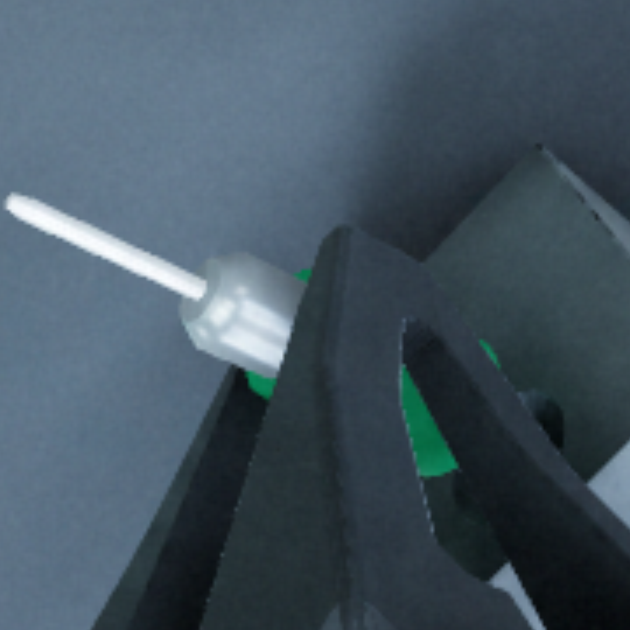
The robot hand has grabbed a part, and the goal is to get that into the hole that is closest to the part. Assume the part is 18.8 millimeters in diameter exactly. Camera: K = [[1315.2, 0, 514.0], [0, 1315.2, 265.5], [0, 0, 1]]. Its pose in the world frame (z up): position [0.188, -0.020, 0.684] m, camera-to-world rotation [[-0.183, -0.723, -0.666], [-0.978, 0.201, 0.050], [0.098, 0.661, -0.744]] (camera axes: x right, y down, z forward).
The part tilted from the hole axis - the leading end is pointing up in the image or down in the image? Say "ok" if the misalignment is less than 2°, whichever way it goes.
up
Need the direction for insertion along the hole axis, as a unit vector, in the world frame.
[-0.86, -0.51, 0.00]
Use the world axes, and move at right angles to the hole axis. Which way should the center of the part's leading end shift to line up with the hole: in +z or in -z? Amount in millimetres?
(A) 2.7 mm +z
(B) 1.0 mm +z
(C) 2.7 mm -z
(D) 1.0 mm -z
A
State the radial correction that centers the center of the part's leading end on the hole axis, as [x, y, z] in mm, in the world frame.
[0.1, -0.2, 2.7]
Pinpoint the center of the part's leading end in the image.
[456, 409]
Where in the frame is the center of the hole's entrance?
[507, 456]
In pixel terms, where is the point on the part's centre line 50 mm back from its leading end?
[113, 249]
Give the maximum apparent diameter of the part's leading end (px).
148 px
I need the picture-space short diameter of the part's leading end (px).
87 px
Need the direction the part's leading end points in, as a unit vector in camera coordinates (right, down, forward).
[0.71, 0.41, 0.58]
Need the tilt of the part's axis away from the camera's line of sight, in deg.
54°
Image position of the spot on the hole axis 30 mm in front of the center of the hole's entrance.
[340, 345]
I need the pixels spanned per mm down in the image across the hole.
7.7
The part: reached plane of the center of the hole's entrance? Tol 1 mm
no
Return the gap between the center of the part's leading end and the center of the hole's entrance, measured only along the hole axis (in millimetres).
9.4 mm
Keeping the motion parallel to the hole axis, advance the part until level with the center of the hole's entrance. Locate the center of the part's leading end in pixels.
[504, 441]
